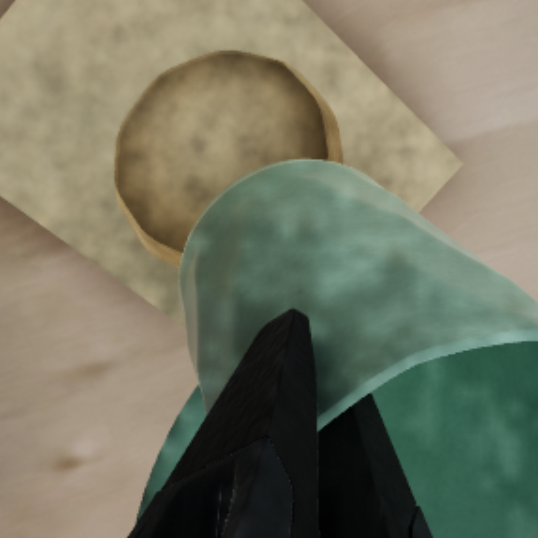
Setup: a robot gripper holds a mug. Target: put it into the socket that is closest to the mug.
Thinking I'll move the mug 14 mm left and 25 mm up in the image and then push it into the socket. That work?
No. Tilt the mug's tail end 4° left and 9° up in the image, pivoting on its leading end. Then make that move, and guide it straight in.
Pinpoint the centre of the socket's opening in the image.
[232, 170]
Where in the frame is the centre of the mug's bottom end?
[290, 263]
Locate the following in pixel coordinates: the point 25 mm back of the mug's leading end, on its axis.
[318, 307]
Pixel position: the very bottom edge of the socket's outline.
[234, 279]
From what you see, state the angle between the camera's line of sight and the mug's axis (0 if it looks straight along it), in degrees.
35
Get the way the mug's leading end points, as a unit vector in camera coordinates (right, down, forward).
[-0.29, -0.48, 0.83]
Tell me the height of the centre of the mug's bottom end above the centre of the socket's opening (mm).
20
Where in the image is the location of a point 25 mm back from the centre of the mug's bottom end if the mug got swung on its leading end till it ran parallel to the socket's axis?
[312, 295]
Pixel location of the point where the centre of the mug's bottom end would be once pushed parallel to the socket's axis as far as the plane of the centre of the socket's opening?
[276, 242]
